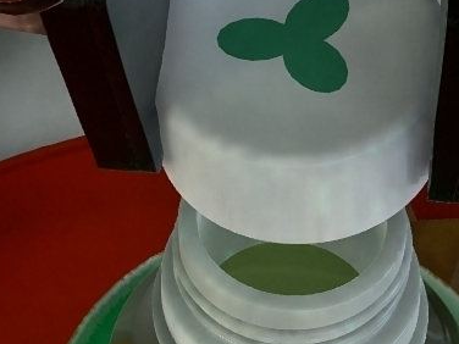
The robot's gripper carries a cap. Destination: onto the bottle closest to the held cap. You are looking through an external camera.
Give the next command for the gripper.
Swing the cap's back end 2° right and 6° away from the camera, pivoting on its bottom. Shift the cap 3.6 mm towards the camera. Then guide it straight on.
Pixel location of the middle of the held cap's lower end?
[296, 126]
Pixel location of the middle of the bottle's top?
[290, 216]
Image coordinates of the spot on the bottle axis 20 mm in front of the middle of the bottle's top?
[294, 105]
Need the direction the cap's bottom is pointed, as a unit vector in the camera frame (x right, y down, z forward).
[0.25, 0.54, 0.80]
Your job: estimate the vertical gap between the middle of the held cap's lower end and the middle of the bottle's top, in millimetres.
11.9 mm
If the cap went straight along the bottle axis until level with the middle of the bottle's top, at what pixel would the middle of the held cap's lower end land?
[293, 190]
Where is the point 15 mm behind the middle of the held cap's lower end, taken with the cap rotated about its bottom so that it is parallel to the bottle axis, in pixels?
[300, 36]
